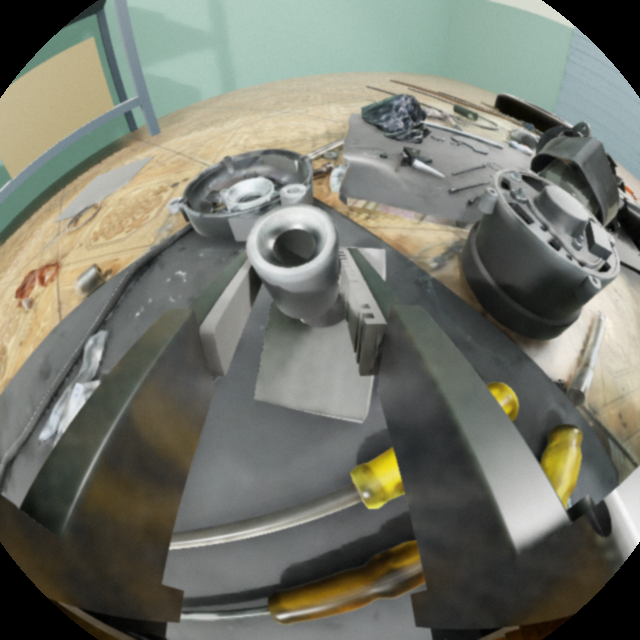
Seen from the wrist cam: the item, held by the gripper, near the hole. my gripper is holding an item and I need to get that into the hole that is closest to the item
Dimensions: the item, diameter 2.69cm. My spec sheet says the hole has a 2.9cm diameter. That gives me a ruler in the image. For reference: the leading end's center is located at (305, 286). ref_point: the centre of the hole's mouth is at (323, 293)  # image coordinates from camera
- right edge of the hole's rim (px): (357, 291)
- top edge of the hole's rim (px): (323, 263)
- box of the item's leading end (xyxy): [272, 257, 338, 319]
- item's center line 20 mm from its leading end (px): (298, 261)
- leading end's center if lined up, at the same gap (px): (318, 286)
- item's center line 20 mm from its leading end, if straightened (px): (288, 265)
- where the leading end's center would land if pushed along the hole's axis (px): (311, 294)
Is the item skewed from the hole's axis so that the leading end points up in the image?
no
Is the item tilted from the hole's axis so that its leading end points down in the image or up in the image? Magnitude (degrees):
3° down
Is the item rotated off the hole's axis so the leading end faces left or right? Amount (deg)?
10° left
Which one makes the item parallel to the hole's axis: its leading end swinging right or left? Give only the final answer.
right
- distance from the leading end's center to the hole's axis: 5 mm
